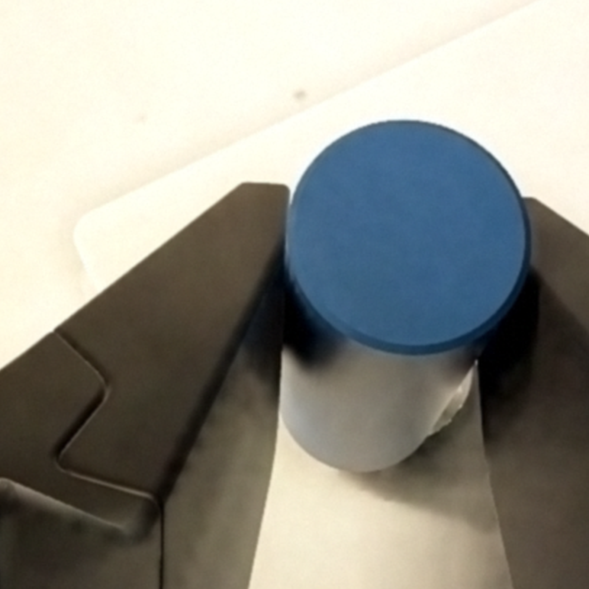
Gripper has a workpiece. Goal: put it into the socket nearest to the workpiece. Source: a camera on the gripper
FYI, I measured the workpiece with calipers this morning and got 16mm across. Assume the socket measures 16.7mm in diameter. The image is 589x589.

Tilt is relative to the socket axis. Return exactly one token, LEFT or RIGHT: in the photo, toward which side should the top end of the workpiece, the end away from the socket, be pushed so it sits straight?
LEFT
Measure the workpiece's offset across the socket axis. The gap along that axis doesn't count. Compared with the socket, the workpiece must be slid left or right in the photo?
Right
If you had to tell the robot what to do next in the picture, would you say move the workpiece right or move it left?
I'd say move it right.
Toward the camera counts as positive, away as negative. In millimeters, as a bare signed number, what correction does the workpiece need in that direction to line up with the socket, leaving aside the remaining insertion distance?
-5.1
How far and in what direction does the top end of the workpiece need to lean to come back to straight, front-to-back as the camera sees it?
5° away from the camera
